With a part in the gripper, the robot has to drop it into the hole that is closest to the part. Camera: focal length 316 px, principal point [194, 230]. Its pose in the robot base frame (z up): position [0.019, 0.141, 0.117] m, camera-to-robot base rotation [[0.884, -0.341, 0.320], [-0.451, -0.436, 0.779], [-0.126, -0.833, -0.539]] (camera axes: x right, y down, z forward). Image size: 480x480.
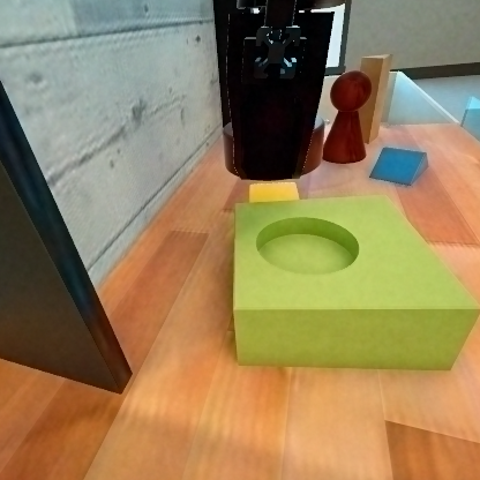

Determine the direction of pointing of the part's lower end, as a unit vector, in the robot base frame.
[0.01, -0.01, -1.00]
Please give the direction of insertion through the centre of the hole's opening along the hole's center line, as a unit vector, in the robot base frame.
[0.00, 0.00, -1.00]
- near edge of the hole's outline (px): [306, 274]
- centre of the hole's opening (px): [305, 242]
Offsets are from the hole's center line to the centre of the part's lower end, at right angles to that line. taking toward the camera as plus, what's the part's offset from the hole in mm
-17.1 mm
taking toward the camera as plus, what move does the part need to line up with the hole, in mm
+17.1 mm
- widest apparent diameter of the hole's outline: 103 px
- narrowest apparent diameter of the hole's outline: 57 px
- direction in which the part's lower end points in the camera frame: [0.14, 0.83, 0.54]
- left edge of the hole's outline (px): [256, 240]
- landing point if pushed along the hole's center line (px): [271, 220]
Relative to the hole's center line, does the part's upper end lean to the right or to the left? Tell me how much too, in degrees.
0.6 degrees left
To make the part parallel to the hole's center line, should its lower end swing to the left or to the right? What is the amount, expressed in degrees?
0.6 degrees left
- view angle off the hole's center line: 54.6 degrees
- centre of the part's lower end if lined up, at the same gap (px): [310, 178]
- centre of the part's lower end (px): [271, 162]
